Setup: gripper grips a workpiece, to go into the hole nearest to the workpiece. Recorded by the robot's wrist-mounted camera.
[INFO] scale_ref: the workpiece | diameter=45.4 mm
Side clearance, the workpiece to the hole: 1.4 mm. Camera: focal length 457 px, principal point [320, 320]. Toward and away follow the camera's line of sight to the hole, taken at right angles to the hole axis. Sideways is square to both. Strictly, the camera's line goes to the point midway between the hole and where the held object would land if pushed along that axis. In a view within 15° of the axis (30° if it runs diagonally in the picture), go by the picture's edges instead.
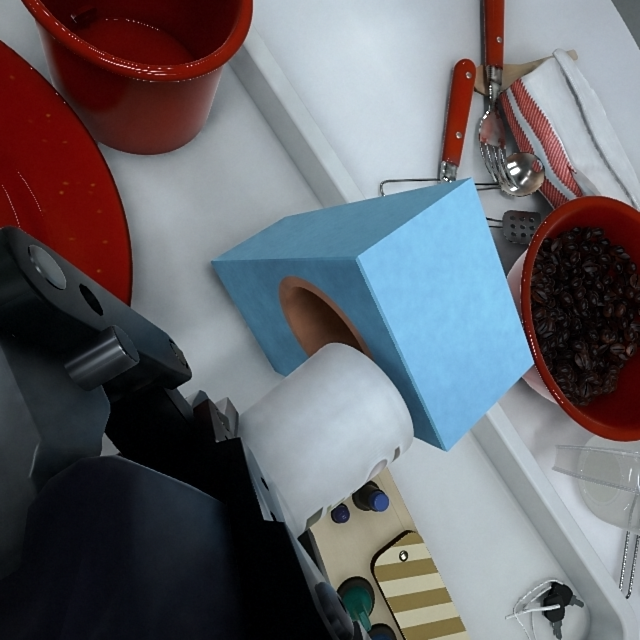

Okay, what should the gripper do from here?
Swing the workpiece's back end 2 degrees down in the image and 7 degrees away from the camera, pivoting on its leading end. Move the workpiece 24.6 mm up in the image and 9.3 mm away from the camera. Then guide it straight in.
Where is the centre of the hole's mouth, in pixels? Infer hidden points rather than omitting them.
[325, 340]
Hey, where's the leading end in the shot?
[362, 398]
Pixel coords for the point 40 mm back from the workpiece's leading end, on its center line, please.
[273, 470]
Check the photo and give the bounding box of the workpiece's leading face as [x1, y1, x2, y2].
[319, 342, 414, 451]
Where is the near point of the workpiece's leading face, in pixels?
[392, 381]
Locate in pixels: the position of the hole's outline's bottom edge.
[366, 390]
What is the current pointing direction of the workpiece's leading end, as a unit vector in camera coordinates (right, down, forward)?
[0.74, -0.48, 0.48]
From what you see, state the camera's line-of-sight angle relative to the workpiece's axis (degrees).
63 degrees
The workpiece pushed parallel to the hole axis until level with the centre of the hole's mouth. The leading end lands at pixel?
[375, 387]
